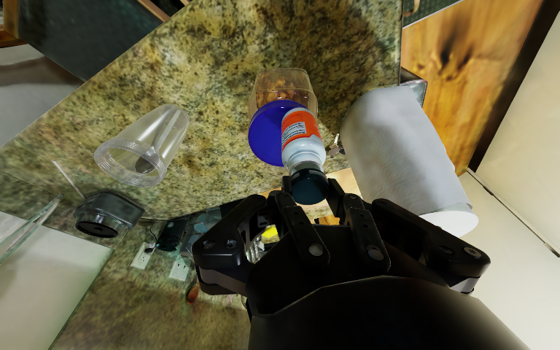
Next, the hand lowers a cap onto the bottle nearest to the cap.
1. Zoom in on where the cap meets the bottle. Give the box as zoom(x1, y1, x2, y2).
zoom(260, 130, 360, 230)
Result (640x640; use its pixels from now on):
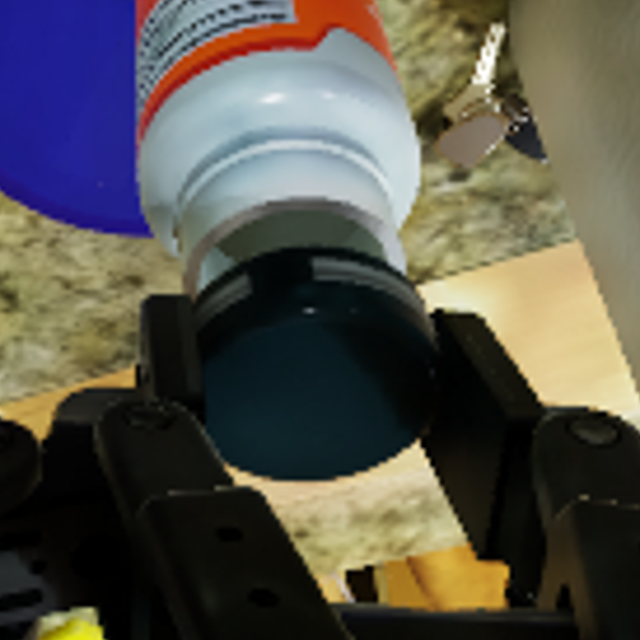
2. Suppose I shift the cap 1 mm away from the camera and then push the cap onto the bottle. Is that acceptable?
Not yet. That move goes the wrong way. Swing the cap's rear end 4 degrees away from the camera, pivoting on its leading end. Shift the cap 1 mm towards the camera. Then push it straight on.
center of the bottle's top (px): [293, 280]
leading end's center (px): [303, 339]
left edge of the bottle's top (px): [183, 296]
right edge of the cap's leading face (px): [429, 321]
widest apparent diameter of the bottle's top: 225 px
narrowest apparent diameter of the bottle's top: 153 px
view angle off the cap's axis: 45 degrees
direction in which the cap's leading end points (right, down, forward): [0.01, -0.66, 0.75]
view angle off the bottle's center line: 46 degrees
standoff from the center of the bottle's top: 12 mm
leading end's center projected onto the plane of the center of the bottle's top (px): [294, 282]
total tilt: 4 degrees
